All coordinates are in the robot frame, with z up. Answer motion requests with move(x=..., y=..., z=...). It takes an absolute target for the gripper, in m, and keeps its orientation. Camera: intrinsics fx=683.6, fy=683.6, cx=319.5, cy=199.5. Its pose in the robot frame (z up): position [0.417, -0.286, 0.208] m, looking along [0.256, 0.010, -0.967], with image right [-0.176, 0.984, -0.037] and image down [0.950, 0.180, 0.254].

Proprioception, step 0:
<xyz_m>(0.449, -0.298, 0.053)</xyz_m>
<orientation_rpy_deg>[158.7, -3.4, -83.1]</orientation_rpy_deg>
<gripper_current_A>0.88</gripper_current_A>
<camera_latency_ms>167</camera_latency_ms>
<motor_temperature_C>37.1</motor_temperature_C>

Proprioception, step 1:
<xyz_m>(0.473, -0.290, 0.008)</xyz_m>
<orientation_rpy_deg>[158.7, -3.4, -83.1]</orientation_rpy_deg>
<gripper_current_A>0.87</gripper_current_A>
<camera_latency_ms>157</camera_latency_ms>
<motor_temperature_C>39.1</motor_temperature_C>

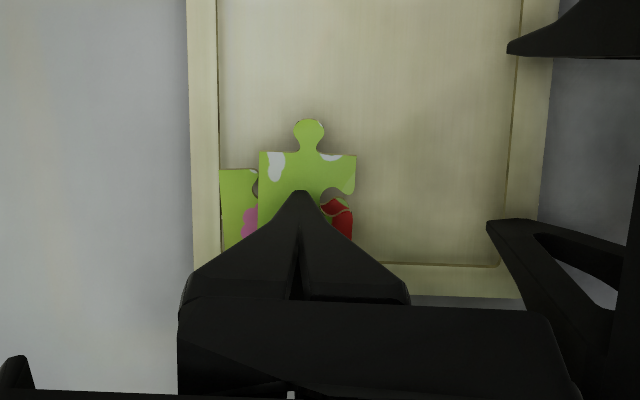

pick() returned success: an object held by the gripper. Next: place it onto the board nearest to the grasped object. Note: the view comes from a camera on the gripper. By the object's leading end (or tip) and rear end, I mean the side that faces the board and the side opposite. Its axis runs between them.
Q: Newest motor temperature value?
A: 39.1 C
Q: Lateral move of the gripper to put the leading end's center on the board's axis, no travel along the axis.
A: move(x=0.447, y=-0.277, z=0.008)
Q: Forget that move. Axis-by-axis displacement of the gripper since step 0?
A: (0.024, 0.008, -0.045)
